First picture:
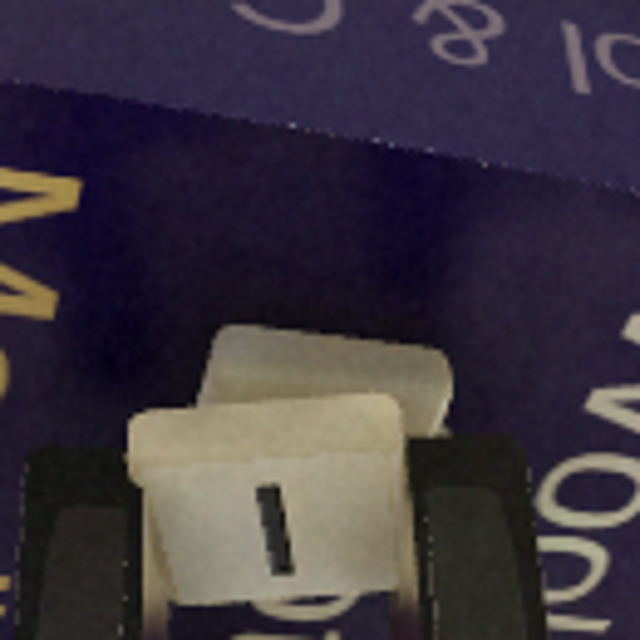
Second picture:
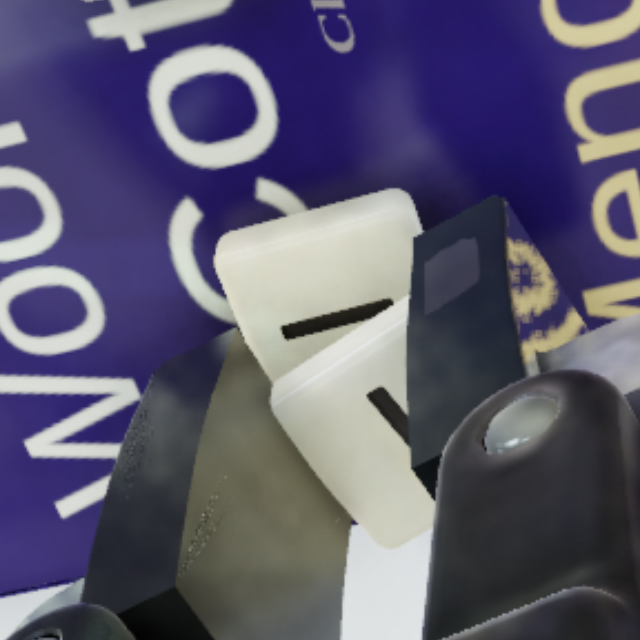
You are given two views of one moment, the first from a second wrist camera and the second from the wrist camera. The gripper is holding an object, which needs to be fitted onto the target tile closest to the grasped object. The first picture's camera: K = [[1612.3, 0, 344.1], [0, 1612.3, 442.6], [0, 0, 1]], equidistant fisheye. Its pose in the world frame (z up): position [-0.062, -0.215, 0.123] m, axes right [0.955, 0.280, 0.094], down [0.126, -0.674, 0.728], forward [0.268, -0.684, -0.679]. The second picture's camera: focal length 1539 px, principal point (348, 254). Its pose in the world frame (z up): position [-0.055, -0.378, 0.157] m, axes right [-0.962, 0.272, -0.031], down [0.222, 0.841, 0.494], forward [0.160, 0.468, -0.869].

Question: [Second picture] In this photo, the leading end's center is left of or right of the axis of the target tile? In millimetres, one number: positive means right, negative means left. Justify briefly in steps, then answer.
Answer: Leading end at (409, 409), target tile at (338, 316)
Gap along the axis ≈ 8.9 mm
Pushed straight on, it lands at (409, 355)
Its miss has a component of 71.8 px right
Scale that way ≈ 10.56 px/mm
Offset = 71.8 / 10.56 = 6.8 mm
Answer: 6.8
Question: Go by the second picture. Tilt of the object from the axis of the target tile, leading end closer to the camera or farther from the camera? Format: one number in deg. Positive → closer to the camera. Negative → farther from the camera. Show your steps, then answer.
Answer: If it were straight, the object would be seen about 35° from end-on
It's seen about 30° from end-on
Its tail end leans 35 - 30 = 5° closer to the camera, so its leading end points farther from the camera
Answer: -5
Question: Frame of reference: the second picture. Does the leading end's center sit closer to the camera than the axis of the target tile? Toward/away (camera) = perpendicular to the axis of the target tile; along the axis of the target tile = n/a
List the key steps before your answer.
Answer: The second picture: leading end at (409, 409), target tile at (338, 316)
The first picture: leading end at (275, 483), target tile at (313, 456)
Let g be the gap along the axis, d the offset away from the second picture's camera, and s the offset to the right in the second picture
s ≈ 6.8 mm
In the second picture it looks 7.9 mm out along the axis: 0.53 g + 0.85 d - 0.04 s = 7.9
In the first picture it looks 1.7 mm out along the axis: 0.74 g - 0.54 d - 0.4 s = 1.7
Solving: g = 8.9 mm, d = 4.0 mm
Answer: no
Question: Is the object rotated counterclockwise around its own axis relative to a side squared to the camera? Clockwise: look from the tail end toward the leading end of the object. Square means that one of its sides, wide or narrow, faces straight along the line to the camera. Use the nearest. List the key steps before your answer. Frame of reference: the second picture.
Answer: Across its leading end, its midline runs from (324, 462) to (497, 354)
Square to the camera, that would run from (303, 412) to (516, 406)
So it's rolled about 34° counterclockwise
Answer: yes
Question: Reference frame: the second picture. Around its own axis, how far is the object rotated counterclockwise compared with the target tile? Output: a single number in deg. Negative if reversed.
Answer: 19
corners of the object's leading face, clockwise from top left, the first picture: (124, 410), (398, 388), (410, 548), (168, 566)
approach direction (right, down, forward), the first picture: [-0.09, -0.73, 0.68]
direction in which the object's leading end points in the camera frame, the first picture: [-0.04, -0.77, 0.63]
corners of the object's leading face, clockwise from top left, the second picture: (260, 389), (434, 275), (557, 429), (386, 533)
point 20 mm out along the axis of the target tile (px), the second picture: (329, 444)
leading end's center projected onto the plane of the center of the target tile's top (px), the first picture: (268, 398)
